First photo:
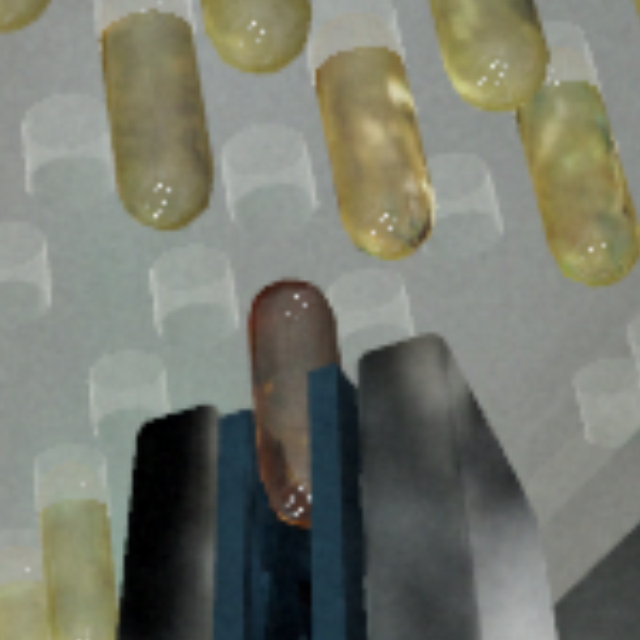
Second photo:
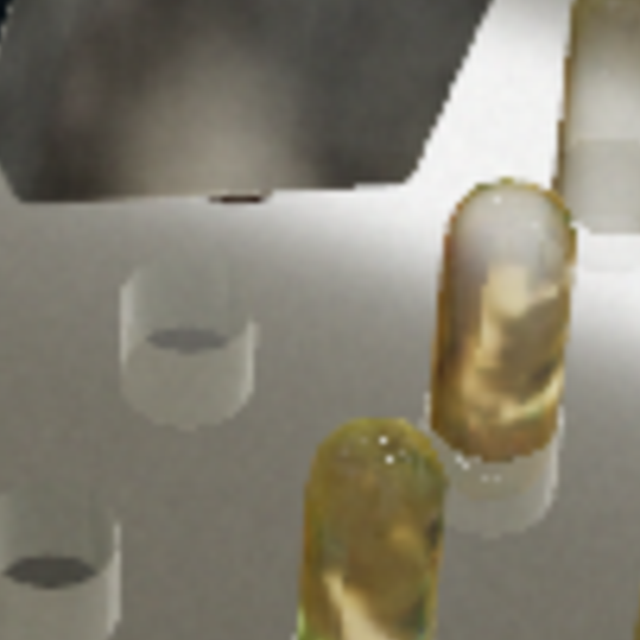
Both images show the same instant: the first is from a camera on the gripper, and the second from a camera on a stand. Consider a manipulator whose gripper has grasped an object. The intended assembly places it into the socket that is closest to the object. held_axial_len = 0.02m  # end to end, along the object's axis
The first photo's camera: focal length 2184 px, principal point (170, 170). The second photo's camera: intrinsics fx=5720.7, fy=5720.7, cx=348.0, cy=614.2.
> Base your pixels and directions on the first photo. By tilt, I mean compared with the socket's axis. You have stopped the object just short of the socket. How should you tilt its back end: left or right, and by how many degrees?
Right, 3°
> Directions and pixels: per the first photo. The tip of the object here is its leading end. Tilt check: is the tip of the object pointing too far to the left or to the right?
right
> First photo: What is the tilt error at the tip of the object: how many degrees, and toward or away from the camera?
8° away from the camera
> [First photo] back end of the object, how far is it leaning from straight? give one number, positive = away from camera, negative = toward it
-8°
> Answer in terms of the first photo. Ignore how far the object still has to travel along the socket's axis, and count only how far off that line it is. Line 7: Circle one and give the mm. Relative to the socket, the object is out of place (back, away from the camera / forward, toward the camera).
Forward, toward the camera, 2 mm
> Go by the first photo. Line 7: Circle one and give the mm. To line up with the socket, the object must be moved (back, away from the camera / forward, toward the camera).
Back, away from the camera, 2 mm
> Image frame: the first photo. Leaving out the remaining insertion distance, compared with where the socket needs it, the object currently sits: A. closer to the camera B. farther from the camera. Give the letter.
A
